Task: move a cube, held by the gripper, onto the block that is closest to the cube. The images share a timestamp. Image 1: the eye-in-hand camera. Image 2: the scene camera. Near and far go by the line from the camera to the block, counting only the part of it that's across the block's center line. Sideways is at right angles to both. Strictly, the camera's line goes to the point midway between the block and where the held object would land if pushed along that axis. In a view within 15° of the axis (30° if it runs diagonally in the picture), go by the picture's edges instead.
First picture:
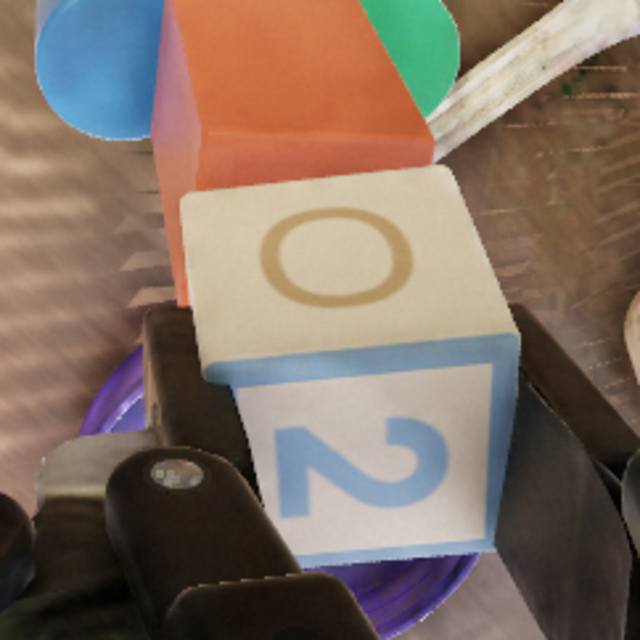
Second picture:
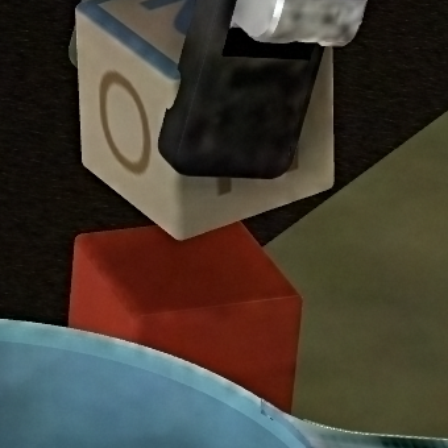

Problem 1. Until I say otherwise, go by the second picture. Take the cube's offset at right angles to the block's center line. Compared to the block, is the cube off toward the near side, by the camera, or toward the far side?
Toward the far side, 2 mm.

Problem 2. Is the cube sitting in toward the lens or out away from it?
out

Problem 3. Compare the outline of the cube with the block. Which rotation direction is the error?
Counterclockwise

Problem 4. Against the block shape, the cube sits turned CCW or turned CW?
CCW

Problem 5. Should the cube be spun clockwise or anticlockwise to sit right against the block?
clockwise

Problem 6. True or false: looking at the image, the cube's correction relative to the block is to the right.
False

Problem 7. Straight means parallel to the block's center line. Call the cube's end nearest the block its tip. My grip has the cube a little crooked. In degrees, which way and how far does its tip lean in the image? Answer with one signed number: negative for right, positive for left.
-6°

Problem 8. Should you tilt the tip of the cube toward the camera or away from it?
toward

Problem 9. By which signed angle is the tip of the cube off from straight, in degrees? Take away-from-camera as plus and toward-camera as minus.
+3°
